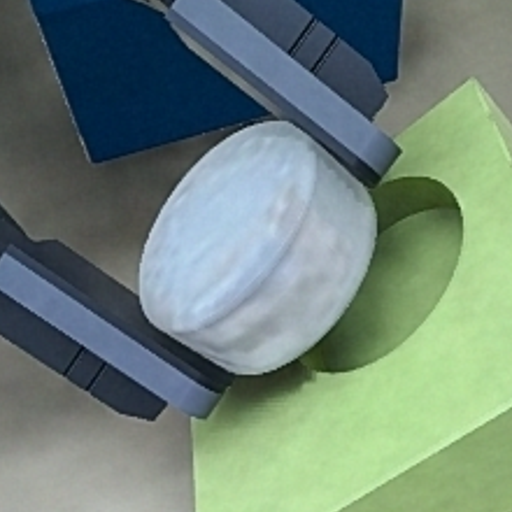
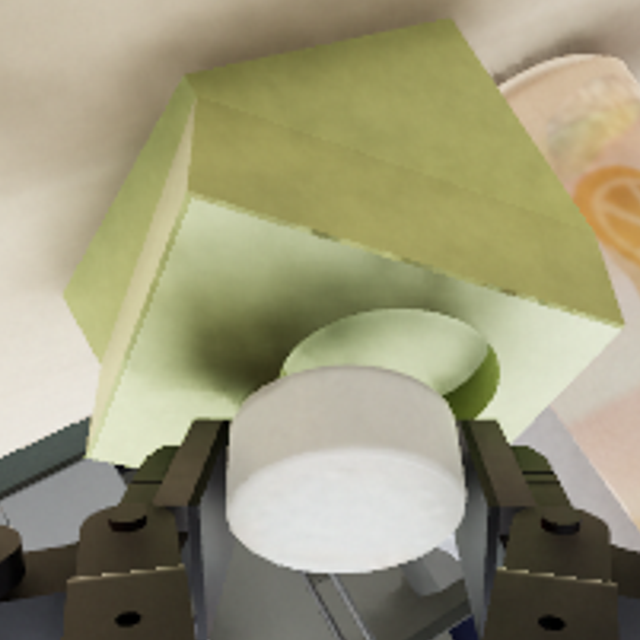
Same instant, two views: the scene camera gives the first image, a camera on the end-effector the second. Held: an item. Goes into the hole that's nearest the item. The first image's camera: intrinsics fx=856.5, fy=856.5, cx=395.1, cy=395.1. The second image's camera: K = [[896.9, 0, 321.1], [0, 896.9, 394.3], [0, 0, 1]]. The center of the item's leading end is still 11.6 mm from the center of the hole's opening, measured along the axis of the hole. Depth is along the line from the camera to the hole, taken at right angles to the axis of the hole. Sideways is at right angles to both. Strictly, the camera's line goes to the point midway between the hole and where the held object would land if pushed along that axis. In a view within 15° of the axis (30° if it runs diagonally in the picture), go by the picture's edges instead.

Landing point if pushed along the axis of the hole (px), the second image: (338, 383)
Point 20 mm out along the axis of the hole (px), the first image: (291, 207)
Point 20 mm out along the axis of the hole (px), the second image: (397, 478)
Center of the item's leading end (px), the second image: (341, 435)
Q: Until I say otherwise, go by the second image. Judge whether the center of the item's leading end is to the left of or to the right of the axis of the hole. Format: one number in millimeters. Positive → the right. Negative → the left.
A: -8.9
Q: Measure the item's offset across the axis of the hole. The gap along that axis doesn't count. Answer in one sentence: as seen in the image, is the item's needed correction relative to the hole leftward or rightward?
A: Its needed correction is rightward.
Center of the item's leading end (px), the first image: (288, 274)
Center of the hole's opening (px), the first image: (368, 271)
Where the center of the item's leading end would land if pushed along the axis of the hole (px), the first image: (332, 307)
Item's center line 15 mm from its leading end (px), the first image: (224, 225)
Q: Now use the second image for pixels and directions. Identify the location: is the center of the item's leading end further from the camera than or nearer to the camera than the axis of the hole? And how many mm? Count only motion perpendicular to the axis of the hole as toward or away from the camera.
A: Nearer, 2.0 mm
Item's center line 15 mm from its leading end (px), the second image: (346, 510)
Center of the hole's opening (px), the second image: (388, 386)
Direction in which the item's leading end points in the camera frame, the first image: [0.59, 0.42, 0.69]
